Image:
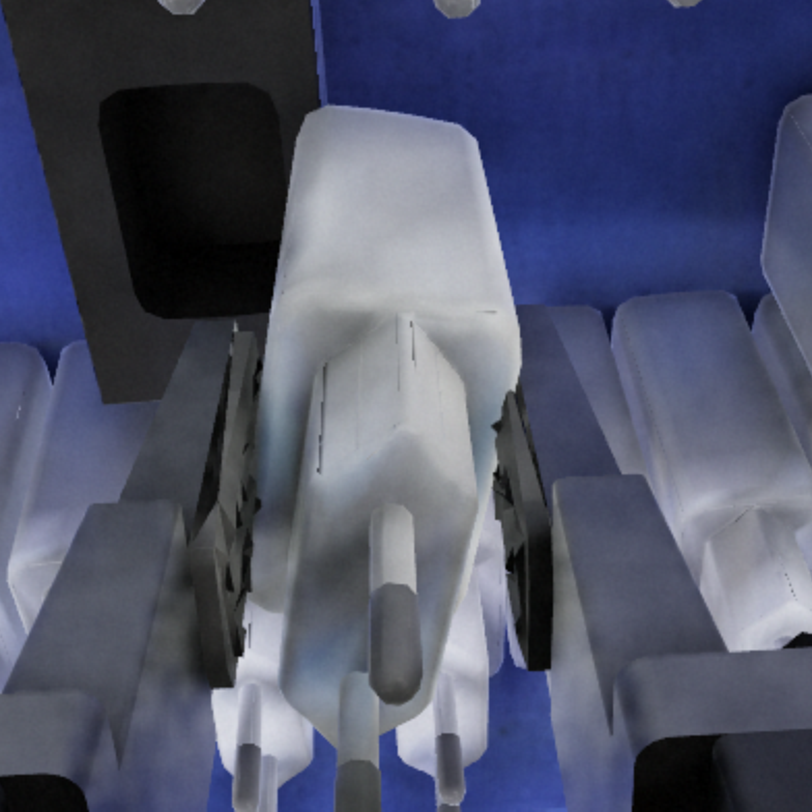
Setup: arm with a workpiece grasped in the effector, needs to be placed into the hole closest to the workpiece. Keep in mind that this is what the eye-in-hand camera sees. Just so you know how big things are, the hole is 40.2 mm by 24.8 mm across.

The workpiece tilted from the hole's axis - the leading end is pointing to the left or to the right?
Right
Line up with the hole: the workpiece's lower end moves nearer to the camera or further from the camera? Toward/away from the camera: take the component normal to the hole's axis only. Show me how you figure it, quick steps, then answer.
Leading end at [371, 246], hole at [203, 208]
Gap along the axis ≈ 13.0 mm
Pushed straight in, it lands at [368, 195]
Its miss has a component of 20.3 px nearer to the camera
Scale that way ≈ 5.79 px/mm
Offset = 20.3 / 5.79 = 3.5 mm
=> Further
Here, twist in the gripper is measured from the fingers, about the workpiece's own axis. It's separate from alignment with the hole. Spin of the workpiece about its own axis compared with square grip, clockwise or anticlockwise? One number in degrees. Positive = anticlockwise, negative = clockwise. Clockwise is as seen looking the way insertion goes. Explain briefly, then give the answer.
Across its leading end, its midline runs from [283, 234] to [458, 258]
Square in the fingers, that would run from [283, 250] to [459, 241]
So it's rolled about 12° clockwise
=> -12
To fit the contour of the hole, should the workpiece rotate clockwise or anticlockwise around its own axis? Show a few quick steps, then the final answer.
Across its leading end, its midline runs from [283, 234] to [458, 258]
Matched to the hole, that would run from [283, 250] to [459, 241]
So it's rolled about 12° clockwise
=> Anticlockwise
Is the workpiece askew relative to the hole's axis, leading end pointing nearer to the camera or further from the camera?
Further
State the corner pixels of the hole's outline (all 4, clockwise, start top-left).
[90, 89], [274, 78], [300, 311], [140, 322]
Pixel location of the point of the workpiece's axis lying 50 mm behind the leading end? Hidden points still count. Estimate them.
[373, 451]
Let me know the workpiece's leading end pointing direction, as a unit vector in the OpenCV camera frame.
[-0.04, -0.47, 0.88]
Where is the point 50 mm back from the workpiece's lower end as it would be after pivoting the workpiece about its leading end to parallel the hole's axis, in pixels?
[388, 517]
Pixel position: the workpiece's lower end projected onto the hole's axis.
[196, 260]
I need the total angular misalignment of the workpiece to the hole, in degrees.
10°
